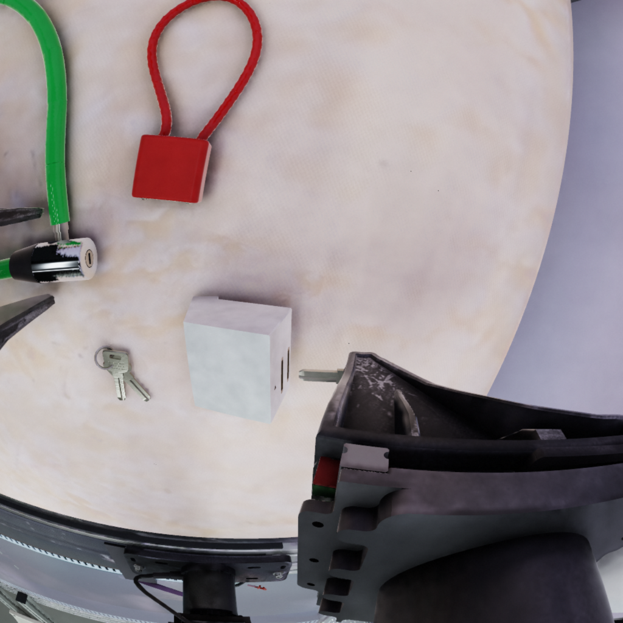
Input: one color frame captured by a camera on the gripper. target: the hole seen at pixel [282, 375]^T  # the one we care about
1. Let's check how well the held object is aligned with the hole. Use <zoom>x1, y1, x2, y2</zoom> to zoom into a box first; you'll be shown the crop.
<zoom>270, 310, 370, 410</zoom>
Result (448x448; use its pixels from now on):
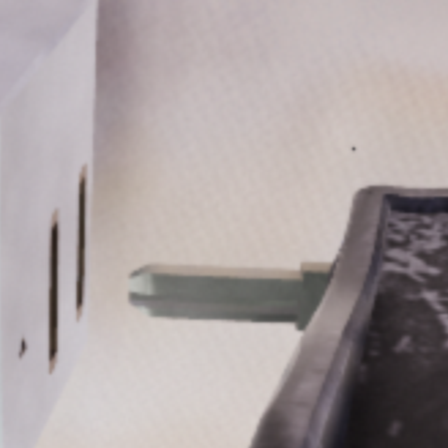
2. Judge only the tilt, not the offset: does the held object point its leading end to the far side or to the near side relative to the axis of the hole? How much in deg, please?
Near side, 9°
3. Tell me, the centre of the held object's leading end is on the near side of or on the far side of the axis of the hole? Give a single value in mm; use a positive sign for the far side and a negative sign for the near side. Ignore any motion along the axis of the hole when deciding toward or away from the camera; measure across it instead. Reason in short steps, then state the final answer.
Leading end at x=129, y=289, hole at x=53, y=293
Gap along the axis ≈ 10.1 mm
Pushed straight in, it lands at x=39, y=274
Its miss has a component of 17.5 px to the near side
Scale that way ≈ 2.19 px/mm
Offset = 17.5 / 2.19 = 8.0 mm
Answer: -8.0
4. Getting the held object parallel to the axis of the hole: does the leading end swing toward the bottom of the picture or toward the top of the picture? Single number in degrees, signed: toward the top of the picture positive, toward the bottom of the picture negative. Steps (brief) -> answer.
Leading end at x=129, y=289
10 mm back along its center line: x=222, y=293
If it were straight, that would be at x=221, y=303
The difference has a component of 10.3 px toward the top of the picture
At about 9.34 px/mm, that's 10.3 / 9.34 = 1.1 mm
Its tail end leans asin(1.1 / 10) = 6° that way, so its leading end points toward the bottom of the picture
Answer: 6
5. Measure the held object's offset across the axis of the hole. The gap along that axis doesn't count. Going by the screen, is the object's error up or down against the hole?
The error is up on the screen.
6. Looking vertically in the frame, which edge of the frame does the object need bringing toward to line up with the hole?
The bottom edge
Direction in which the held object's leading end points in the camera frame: [-1.00, -0.05, 0.01]
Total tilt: 11°
